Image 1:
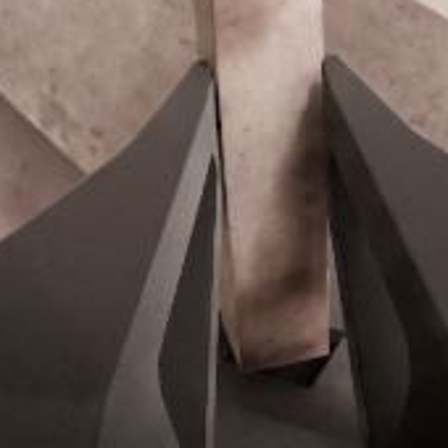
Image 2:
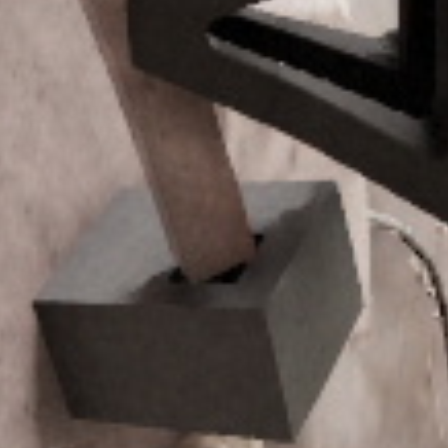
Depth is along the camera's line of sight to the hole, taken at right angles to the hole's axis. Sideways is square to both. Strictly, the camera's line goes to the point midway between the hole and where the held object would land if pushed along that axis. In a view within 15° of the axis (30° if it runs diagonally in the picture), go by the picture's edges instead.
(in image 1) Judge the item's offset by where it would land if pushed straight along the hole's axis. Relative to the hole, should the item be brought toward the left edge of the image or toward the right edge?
It should be brought toward the right edge.
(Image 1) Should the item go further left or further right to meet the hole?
right
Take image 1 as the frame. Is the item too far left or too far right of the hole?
left
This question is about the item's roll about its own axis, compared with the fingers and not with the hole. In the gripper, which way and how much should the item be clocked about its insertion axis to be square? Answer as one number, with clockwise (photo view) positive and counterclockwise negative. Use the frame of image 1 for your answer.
15°
